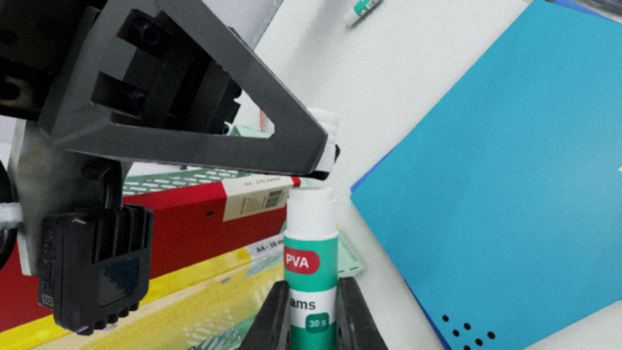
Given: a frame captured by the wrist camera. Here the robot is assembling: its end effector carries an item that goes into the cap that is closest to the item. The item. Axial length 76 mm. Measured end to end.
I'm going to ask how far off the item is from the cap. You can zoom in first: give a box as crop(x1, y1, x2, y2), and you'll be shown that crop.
crop(150, 60, 440, 350)
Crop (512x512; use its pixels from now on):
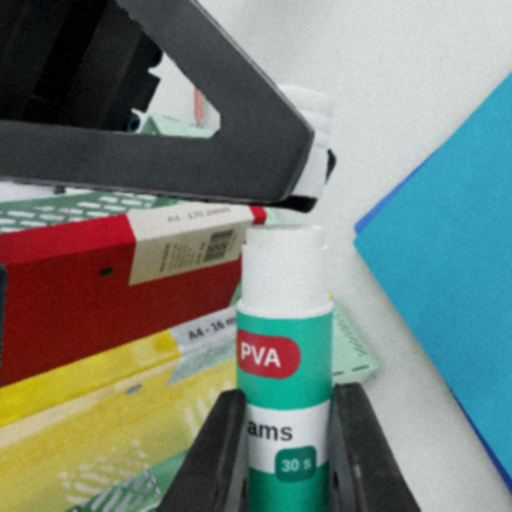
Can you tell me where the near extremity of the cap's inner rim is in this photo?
[274, 191]
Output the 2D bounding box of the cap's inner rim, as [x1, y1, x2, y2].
[232, 187, 317, 197]
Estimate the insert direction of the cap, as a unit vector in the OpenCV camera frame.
[0.12, -0.99, 0.00]
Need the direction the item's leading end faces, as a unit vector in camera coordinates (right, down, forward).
[0.01, -1.00, -0.01]
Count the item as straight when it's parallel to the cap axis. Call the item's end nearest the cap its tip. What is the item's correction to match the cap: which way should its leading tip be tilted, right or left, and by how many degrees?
Right, 6 degrees
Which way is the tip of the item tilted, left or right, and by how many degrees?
Left, 6 degrees
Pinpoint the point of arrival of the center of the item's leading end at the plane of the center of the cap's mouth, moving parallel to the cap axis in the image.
[289, 194]
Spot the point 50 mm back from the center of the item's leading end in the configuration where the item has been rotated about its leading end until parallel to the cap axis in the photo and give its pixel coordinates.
[255, 473]
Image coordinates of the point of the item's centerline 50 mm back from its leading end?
[283, 473]
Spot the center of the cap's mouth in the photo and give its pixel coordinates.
[275, 192]
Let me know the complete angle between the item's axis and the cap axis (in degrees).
6°
